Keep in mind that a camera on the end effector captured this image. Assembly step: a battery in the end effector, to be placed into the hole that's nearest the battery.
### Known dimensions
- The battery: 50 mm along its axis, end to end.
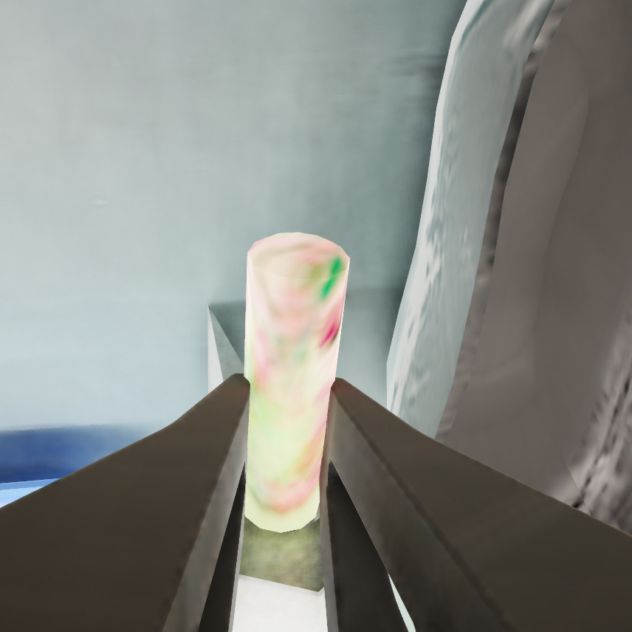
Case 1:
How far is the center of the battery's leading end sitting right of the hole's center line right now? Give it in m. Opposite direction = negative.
-0.0003

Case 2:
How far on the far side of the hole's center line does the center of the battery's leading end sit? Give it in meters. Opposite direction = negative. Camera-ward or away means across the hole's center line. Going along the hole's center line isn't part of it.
-0.0030

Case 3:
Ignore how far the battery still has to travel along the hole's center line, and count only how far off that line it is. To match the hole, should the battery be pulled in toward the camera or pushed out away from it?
Pushed out

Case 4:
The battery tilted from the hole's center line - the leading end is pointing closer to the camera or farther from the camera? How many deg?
0 degrees

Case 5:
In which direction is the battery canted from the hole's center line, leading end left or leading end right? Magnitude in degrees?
0 degrees
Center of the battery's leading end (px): [280, 505]
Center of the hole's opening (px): [282, 497]
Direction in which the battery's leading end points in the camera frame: [-0.10, 0.82, 0.57]
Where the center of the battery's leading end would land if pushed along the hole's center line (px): [279, 509]
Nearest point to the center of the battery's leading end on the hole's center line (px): [282, 493]
